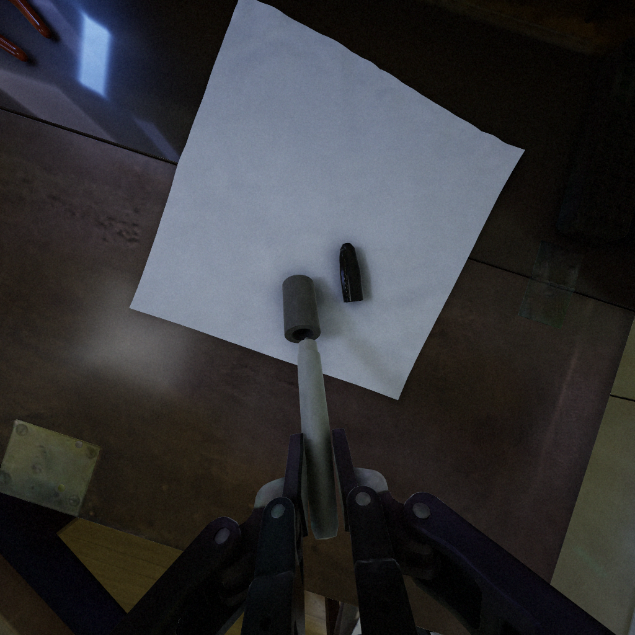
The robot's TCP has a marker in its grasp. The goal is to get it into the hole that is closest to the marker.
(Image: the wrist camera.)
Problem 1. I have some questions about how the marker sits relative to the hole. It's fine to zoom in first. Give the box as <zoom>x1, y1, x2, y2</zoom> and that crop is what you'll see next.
<zoom>240, 310, 380, 450</zoom>
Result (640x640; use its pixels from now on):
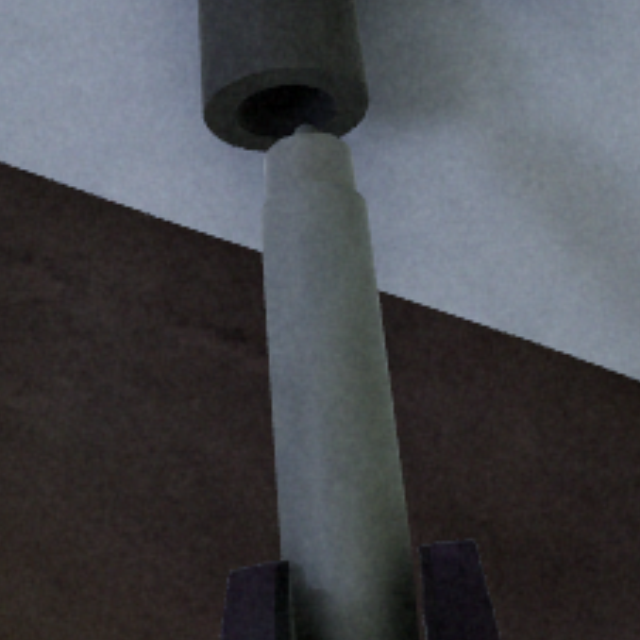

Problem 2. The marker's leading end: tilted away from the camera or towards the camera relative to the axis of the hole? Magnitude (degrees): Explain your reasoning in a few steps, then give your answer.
If it were straight, the marker would be seen about 60° from end-on
It's seen about 52° from end-on
Its rear end leans 60 - 52 = 8° towards the camera, so its leading end points away from the camera
Answer: Away, 8°

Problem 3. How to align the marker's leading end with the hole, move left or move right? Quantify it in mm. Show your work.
Leading end at [305, 126], hole at [286, 112]
Gap along the axis ≈ 4.8 mm
Pushed straight in, it lands at [302, 100]
Its miss has a component of 17.1 px right
Scale that way ≈ 6.18 px/mm
Offset = 17.1 / 6.18 = 2.8 mm
Answer: Left, 2.8 mm

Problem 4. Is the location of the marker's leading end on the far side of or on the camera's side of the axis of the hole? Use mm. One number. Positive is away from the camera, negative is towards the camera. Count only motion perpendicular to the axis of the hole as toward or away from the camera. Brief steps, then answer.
Leading end at [305, 126], hole at [286, 112]
Gap along the axis ≈ 4.8 mm
Pushed straight in, it lands at [302, 100]
Its miss has a component of 10.1 px towards the camera
Scale that way ≈ 3.17 px/mm
Offset = 10.1 / 3.17 = 3.2 mm
Answer: -3.2

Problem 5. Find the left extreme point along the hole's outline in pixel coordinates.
[235, 117]

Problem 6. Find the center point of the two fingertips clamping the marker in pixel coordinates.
[364, 626]

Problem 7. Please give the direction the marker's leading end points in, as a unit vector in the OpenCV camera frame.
[-0.10, -0.74, 0.67]

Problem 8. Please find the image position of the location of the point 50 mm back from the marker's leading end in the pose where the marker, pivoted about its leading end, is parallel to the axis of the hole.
[339, 451]

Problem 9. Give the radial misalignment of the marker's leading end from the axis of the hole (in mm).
4.2 mm
